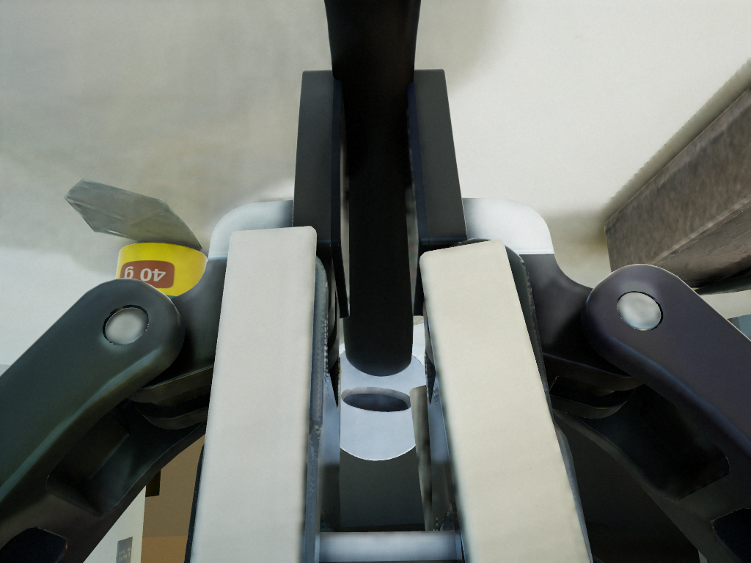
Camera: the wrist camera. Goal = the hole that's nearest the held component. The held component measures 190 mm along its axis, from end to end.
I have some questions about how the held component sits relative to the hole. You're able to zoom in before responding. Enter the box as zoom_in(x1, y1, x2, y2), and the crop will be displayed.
zoom_in(290, 200, 570, 480)
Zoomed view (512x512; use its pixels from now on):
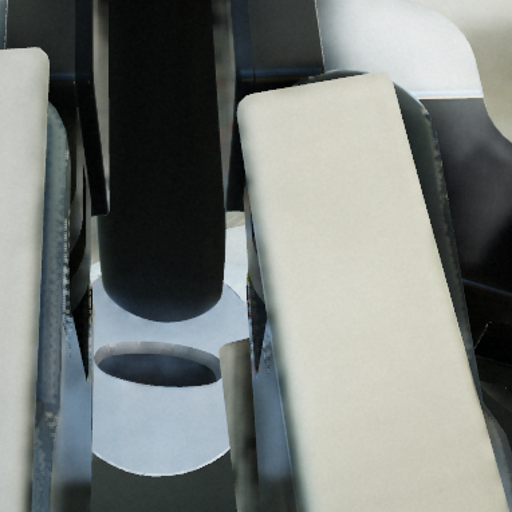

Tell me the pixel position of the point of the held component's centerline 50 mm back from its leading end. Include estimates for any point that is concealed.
[163, 132]

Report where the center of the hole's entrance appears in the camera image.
[159, 364]

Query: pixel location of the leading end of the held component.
[161, 316]

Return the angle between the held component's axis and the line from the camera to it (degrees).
28.0°

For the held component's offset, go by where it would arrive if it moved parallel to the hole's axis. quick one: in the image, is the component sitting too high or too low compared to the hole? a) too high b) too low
a

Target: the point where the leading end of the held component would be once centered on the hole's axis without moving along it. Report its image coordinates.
[161, 356]

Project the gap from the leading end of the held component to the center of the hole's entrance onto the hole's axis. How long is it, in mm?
Can't tell exactly from nearly end-on: about 5 to 25 mm. A side view would settle it.

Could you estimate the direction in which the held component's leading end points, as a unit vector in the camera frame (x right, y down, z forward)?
[0.00, 0.60, 0.80]

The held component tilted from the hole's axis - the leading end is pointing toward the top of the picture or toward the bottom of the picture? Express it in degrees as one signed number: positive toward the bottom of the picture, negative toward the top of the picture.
+20.0

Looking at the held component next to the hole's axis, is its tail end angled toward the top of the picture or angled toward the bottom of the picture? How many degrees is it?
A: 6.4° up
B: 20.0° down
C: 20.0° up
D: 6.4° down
C

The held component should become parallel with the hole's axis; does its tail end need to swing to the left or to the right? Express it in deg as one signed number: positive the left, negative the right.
-1.1
